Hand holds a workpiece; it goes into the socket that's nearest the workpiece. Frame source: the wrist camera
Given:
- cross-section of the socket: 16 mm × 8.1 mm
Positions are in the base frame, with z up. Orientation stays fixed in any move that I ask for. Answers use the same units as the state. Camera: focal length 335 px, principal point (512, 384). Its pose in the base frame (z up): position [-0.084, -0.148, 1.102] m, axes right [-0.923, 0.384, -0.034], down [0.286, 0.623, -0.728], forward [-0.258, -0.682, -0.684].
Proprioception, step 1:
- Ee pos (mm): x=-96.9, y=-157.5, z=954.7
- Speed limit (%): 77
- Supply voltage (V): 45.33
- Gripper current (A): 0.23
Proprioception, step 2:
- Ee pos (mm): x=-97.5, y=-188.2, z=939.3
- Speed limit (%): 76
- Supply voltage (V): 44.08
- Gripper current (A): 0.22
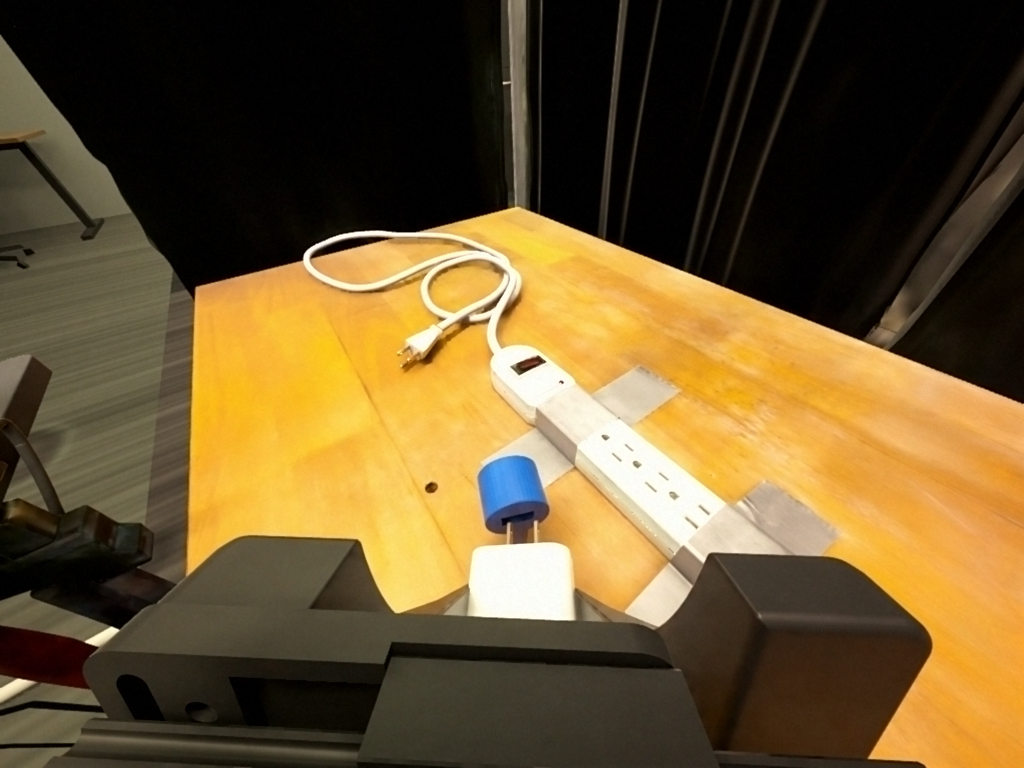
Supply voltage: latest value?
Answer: 44.08 V
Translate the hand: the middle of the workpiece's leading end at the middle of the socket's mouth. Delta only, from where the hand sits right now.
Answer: x=1.7, y=-2.6, z=0.5
